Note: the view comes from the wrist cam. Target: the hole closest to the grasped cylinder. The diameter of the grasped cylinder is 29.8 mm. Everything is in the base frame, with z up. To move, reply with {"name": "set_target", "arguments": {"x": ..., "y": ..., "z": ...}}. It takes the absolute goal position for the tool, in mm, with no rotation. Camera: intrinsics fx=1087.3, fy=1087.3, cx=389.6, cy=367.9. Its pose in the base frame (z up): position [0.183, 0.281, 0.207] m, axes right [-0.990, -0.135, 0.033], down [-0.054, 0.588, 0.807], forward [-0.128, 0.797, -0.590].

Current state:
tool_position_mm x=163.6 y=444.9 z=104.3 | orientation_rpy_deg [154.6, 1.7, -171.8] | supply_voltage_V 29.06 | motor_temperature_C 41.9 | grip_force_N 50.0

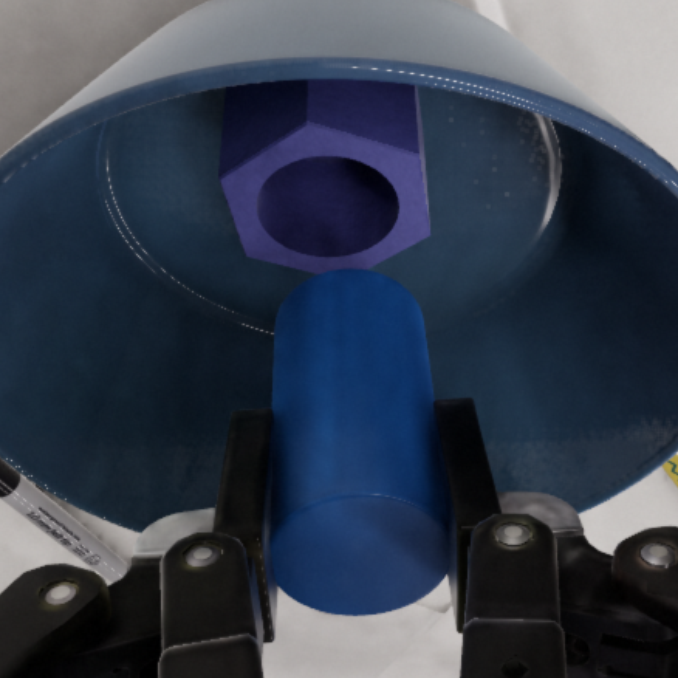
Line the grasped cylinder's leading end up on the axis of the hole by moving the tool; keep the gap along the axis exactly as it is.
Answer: {"name": "set_target", "arguments": {"x": 168.2, "y": 442.0, "z": 104.3}}
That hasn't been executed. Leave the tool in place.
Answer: {"name": "set_target", "arguments": {"x": 163.6, "y": 444.9, "z": 104.3}}
